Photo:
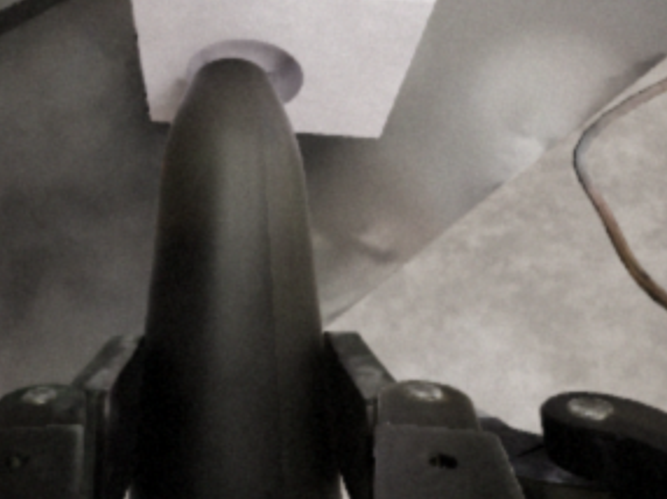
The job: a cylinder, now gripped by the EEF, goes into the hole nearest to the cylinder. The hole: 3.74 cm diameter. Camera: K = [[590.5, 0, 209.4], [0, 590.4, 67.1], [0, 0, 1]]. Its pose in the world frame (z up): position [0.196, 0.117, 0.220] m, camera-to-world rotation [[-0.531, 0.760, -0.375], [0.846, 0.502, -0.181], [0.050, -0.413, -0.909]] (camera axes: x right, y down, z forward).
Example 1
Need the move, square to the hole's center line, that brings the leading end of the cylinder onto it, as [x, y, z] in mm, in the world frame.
[-1.9, 3.5, 0.7]
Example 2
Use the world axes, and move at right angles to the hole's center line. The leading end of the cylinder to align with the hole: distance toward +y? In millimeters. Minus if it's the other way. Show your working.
Move to the right ≈ 4.0 mm, along [-0.45, 0.89, 0.06]
Move away from the viewer ≈ -0.4 mm, along [0.18, 0.15, -0.97]
y: 4.0 × 0.89 + -0.4 × 0.15 = 3.5 mm
Final answer: 3.5
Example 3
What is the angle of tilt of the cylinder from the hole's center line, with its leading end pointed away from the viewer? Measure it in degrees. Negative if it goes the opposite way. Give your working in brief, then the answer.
If it were straight, the cylinder would be seen about 54° from end-on
It's seen about 47° from end-on
Its tail end leans 54 - 47 = 7° toward the viewer, so its leading end points away from the viewer
Final answer: 7
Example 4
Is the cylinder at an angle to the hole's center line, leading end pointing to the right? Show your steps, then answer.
Leading end at (230,84)
50 mm back along its center line: (232,229)
If it were straight, that would be at (216,239)
The difference has a component of 14.5 px to the right
At about 3.94 px/mm, that's 14.5 / 3.94 = 3.7 mm
Its tail end leans asin(3.7 / 50) = 4° that way, so its leading end points to the left
Final answer: no
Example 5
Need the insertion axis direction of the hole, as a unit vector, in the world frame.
[-0.88, -0.43, -0.23]
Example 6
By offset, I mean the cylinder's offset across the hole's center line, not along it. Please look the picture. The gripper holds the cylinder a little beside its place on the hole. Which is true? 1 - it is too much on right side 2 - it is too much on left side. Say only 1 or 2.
2
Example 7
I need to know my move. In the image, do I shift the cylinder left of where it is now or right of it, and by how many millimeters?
Right of it, 4.0 mm
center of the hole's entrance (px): (244,78)
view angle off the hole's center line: 53°
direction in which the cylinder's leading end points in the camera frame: [0.02, -0.71, 0.70]
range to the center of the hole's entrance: 18.4 cm
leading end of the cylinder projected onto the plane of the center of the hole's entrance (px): (231,78)
